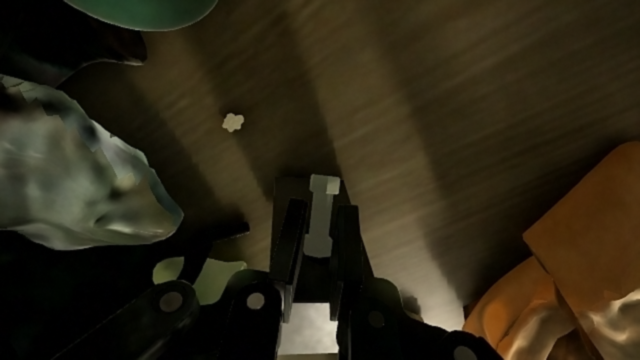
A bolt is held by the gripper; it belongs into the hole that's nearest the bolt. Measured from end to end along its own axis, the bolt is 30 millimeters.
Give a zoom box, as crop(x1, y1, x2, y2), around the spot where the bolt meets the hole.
crop(210, 110, 390, 290)
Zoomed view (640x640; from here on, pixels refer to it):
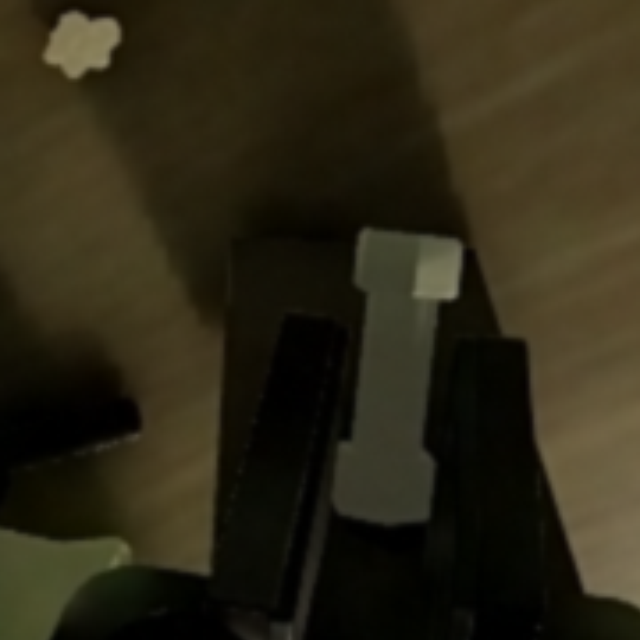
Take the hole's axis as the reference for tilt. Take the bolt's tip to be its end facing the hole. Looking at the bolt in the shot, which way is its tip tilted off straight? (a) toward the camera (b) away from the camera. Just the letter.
a
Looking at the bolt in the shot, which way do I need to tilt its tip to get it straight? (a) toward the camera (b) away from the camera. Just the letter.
b
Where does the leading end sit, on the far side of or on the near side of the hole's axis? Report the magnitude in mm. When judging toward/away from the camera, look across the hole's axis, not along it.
3.6 mm to the near side
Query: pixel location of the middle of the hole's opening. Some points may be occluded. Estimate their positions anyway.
x=392, y=511
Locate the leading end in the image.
x=379, y=510
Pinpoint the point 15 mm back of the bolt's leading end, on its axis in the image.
x=395, y=371
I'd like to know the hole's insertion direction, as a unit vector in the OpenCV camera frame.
[-0.12, 0.85, 0.51]
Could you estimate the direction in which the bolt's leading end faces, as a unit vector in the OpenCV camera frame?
[-0.11, 0.99, 0.01]
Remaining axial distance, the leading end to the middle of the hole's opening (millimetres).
3.3 mm
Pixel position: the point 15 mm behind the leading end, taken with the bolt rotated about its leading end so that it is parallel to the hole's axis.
x=396, y=400
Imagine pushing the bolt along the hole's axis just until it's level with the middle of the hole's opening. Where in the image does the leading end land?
x=375, y=532
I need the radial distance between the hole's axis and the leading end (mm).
3.9
